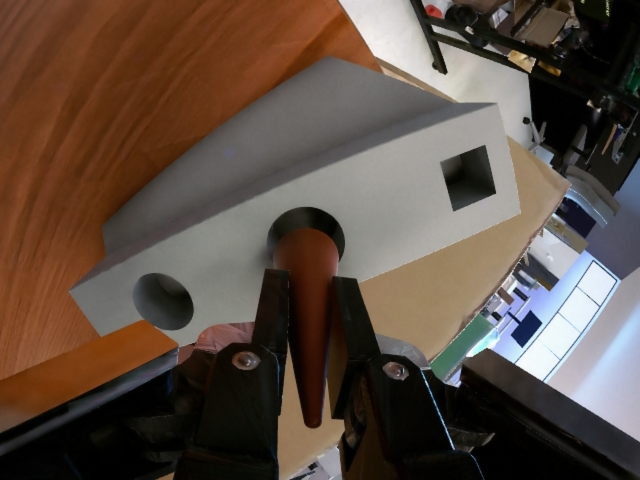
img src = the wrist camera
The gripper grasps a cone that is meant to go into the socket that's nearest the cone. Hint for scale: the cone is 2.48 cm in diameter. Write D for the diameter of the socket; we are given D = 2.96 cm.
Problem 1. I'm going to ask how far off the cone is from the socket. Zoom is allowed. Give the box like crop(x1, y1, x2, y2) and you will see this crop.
crop(120, 80, 480, 440)
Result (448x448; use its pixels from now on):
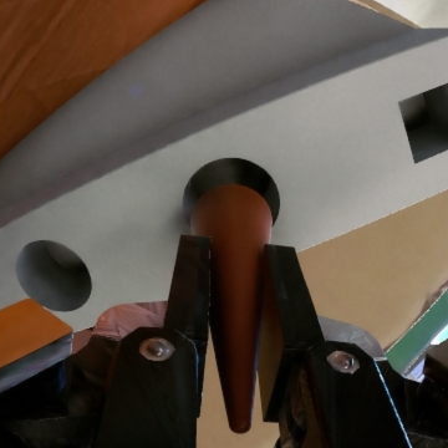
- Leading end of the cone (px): (231, 222)
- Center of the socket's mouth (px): (231, 205)
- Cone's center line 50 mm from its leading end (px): (235, 326)
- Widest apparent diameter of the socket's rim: 98 px
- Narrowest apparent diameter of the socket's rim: 90 px
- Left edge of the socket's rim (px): (182, 206)
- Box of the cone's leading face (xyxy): [190, 184, 271, 258]
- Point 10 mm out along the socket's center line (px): (231, 218)
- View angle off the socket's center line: 23°
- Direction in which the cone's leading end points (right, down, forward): [-0.05, -0.35, 0.93]
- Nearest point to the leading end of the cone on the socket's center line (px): (231, 206)
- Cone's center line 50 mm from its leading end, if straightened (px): (235, 329)
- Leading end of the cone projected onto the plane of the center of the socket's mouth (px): (231, 221)
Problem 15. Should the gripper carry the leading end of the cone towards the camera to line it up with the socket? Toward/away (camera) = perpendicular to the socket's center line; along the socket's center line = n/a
Yes
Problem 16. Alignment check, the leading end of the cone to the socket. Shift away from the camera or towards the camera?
Towards
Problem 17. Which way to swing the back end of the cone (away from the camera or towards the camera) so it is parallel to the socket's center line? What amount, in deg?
Away, 1°
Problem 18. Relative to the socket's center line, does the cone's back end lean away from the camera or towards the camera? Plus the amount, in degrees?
Towards, 1°
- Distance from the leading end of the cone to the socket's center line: 5.3 mm
